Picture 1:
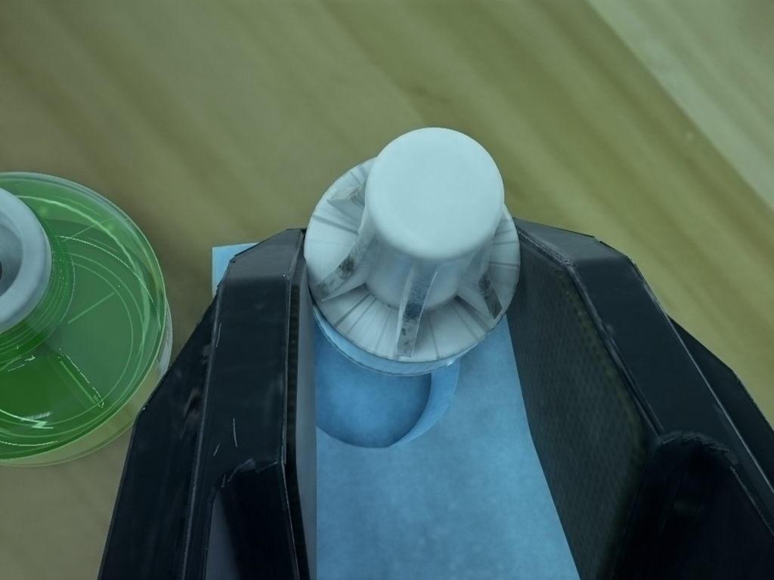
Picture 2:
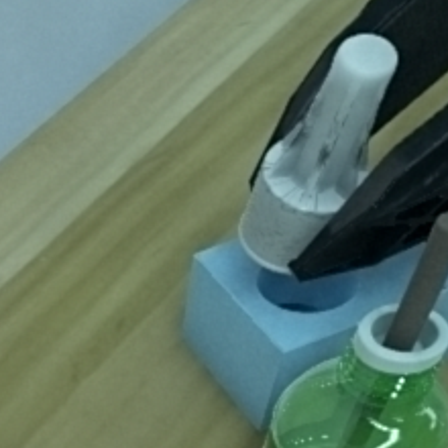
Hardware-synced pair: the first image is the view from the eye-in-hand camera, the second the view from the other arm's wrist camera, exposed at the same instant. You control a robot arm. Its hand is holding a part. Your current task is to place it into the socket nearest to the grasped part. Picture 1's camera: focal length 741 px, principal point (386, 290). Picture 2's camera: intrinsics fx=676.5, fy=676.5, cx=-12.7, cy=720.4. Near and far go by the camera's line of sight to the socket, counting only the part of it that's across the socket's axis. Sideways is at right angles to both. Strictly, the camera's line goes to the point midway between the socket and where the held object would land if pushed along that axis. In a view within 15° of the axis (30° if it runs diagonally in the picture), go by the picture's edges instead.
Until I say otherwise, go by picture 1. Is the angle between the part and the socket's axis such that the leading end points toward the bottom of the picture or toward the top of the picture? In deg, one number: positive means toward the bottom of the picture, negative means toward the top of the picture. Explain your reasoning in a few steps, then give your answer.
Leading end at (403, 280)
30 mm back along its center line: (423, 226)
If it were straight, that would be at (468, 206)
The difference has a component of 21.7 px toward the bottom of the picture
At about 8.41 px/mm, that's 21.7 / 8.41 = 2.6 mm
Its tail end leans asin(2.6 / 30) = 5° that way, so its leading end points toward the top of the picture
Answer: -5

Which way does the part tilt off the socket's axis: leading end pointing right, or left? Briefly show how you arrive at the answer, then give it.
Leading end at (403, 280)
30 mm back along its center line: (423, 226)
If it were straight, that would be at (468, 206)
The difference has a component of 44.3 px left
At about 8.65 px/mm, that's 44.3 / 8.65 = 5.1 mm
Its tail end leans asin(5.1 / 30) = 10° that way, so its leading end points right
Answer: Right

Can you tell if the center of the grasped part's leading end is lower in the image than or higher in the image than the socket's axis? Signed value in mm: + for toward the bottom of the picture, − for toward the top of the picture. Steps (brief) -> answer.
Leading end at (403, 280), socket at (374, 356)
Gap along the axis ≈ 13.8 mm
Pushed straight in, it lands at (383, 303)
Its miss has a component of 53.4 px toward the top of the picture
Scale that way ≈ 5.9 px/mm
Offset = 53.4 / 5.9 = 9.1 mm
Answer: -9.1
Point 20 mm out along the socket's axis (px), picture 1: (404, 330)
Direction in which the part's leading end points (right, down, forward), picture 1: [-0.05, 0.19, 0.98]
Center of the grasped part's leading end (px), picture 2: (288, 235)
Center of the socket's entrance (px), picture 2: (307, 280)
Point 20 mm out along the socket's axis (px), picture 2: (329, 207)
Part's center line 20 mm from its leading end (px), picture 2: (321, 160)
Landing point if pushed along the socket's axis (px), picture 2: (275, 284)

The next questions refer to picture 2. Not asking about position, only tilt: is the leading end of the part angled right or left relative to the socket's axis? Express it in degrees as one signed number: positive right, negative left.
-9

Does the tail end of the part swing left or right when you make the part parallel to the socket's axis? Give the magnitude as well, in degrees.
9° left
